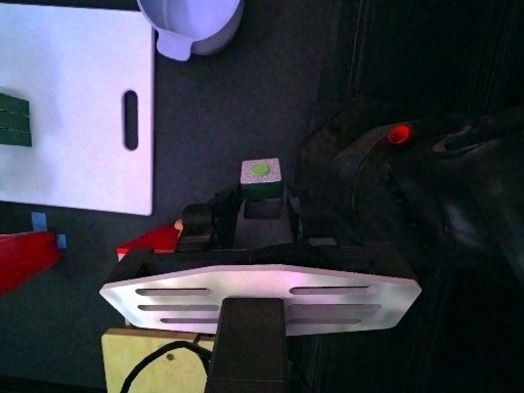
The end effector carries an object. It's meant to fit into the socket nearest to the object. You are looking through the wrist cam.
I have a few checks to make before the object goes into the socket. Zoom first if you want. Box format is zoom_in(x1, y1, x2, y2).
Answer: zoom_in(210, 130, 320, 240)
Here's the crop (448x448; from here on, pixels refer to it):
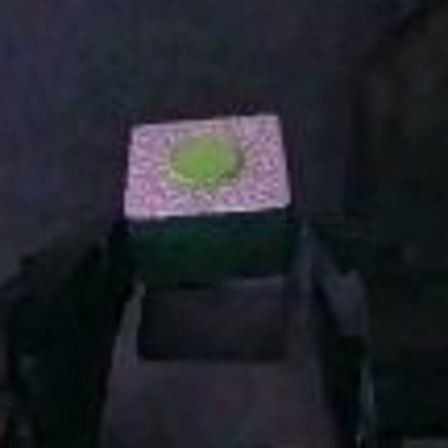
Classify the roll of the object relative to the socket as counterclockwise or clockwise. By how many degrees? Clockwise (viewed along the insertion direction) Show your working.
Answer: Across its leading end, its midline runs from (141, 237) to (287, 225)
Matched to the socket, that would run from (141, 234) to (287, 228)
So it's rolled about 3° counterclockwise
So: counterclockwise, 3°
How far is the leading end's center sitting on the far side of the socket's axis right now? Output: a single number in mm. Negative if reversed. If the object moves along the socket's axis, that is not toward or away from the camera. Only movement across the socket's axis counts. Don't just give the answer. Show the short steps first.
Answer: Leading end at (214, 231), socket at (214, 305)
Gap along the axis ≈ 30.2 mm
Pushed straight in, it lands at (216, 313)
Its miss has a component of 8.3 px toward the camera
Scale that way ≈ 2.54 px/mm
Offset = 8.3 / 2.54 = 3.3 mm
So: -3.3
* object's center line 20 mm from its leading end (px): (206, 166)
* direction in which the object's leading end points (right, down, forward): [0.09, 0.73, 0.68]
